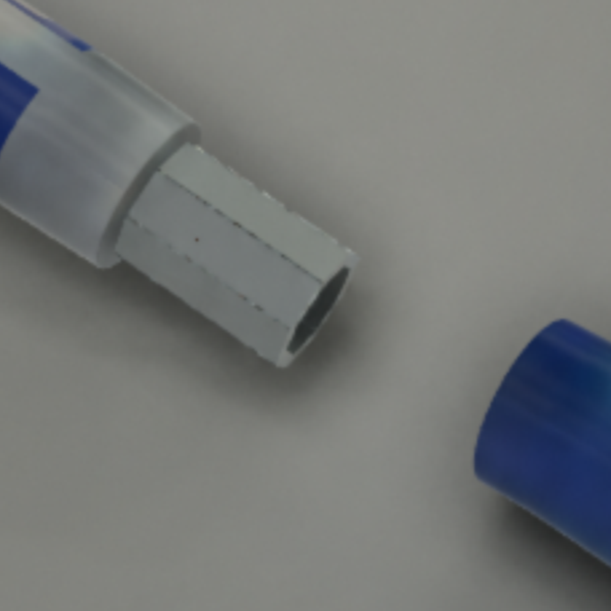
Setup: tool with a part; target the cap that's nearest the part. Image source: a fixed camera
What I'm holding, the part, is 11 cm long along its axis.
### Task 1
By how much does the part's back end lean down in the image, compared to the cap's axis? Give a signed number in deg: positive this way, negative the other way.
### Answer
-5
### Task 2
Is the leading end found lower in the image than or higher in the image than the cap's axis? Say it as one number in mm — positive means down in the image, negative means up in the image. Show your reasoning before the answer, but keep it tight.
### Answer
Leading end at [318, 310], cap at [525, 401]
Gap along the axis ≈ 21.0 mm
Pushed straight in, it lands at [515, 422]
Its miss has a component of 23.4 px down in the image
Scale that way ≈ 11.71 px/mm
Offset = 23.4 / 11.71 = 2.0 mm
Final answer: 2.0
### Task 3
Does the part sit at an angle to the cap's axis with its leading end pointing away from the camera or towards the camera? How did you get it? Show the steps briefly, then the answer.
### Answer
Leading end at [318, 310]
30 mm back along its center line: [54, 130]
If it were straight, that would be at [65, 167]
The difference has a component of 36.3 px towards the camera
At about 5.36 px/mm, that's 36.3 / 5.36 = 6.8 mm
Its back end leans asin(6.8 / 30) = 13° that way, so its leading end points away from the camera
Final answer: Away
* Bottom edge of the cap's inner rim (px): [484, 474]
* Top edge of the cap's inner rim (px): [565, 327]
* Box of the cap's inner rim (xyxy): [478, 327, 570, 474]
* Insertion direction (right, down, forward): [0.78, 0.41, -0.47]
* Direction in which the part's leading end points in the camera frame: [0.80, 0.54, -0.26]
